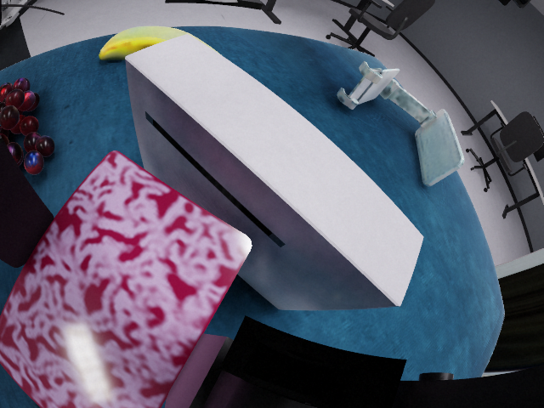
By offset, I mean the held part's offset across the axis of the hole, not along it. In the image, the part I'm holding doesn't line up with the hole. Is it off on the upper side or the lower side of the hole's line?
upper
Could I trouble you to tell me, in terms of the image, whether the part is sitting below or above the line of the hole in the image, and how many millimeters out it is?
Above, 0.9 mm
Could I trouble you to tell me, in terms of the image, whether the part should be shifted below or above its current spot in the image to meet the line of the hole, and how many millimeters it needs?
Below, 0.9 mm
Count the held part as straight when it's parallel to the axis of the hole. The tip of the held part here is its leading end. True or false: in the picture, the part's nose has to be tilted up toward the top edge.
False
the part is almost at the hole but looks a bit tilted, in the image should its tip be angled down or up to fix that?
its tip should be angled down.
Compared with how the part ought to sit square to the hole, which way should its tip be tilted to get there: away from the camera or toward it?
Toward it
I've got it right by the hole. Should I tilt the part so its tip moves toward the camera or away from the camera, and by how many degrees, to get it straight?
Tip toward the camera, 4°
